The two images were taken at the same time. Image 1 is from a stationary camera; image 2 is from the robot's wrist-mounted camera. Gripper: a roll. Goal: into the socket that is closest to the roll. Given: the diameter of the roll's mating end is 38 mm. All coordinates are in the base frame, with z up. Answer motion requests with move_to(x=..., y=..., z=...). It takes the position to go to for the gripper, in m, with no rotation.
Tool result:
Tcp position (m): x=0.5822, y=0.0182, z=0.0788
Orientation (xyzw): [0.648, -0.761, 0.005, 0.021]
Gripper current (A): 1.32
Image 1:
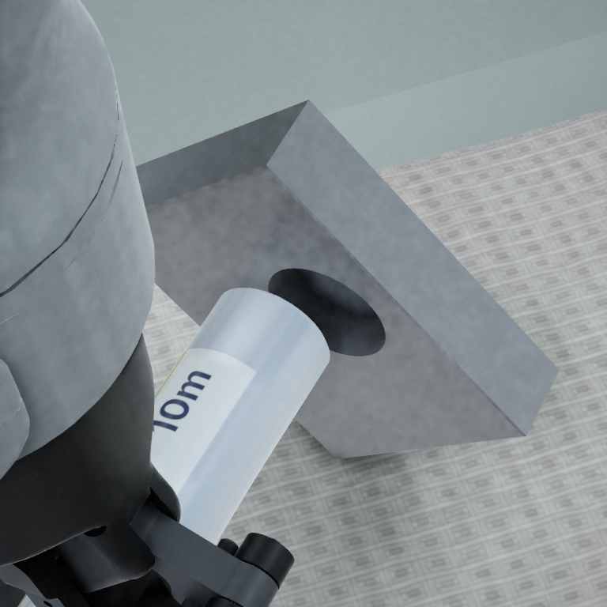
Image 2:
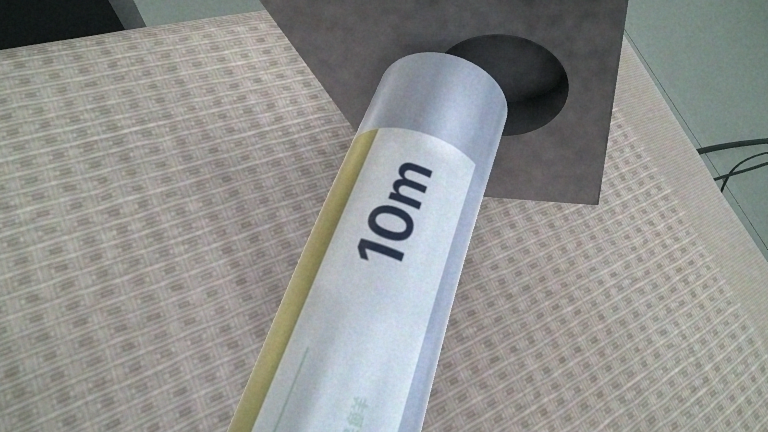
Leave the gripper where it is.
move_to(x=0.5822, y=0.0182, z=0.0788)
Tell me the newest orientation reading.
[0.648, -0.761, 0.005, 0.021]
